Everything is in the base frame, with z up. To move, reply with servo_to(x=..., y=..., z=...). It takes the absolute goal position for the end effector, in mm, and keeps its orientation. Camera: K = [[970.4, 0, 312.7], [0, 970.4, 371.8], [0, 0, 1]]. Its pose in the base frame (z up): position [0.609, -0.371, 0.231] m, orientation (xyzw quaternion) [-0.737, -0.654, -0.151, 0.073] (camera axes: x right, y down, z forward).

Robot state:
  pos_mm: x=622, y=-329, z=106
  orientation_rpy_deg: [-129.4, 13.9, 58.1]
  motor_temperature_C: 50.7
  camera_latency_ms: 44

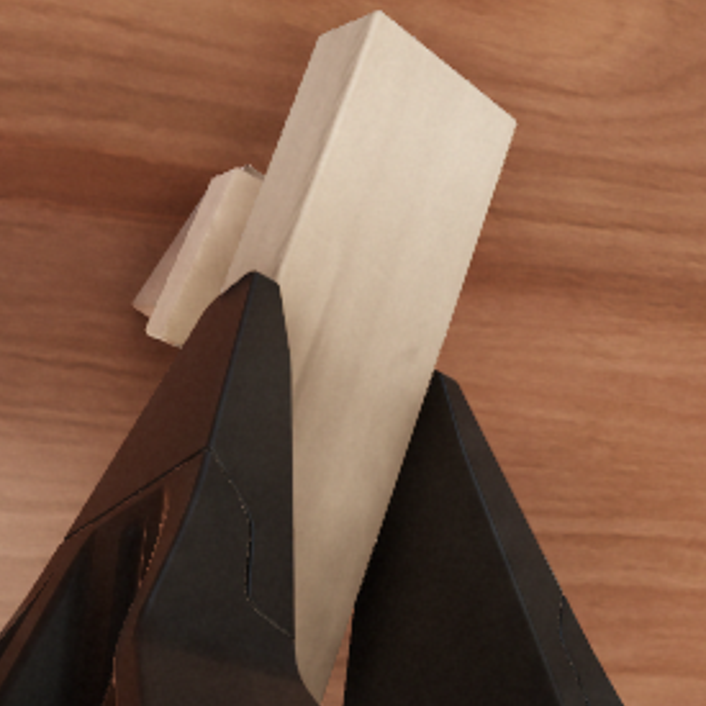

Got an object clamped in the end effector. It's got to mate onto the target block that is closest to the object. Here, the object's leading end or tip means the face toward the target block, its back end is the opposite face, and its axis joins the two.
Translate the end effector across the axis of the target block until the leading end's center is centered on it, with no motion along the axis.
servo_to(x=613, y=-326, z=106)
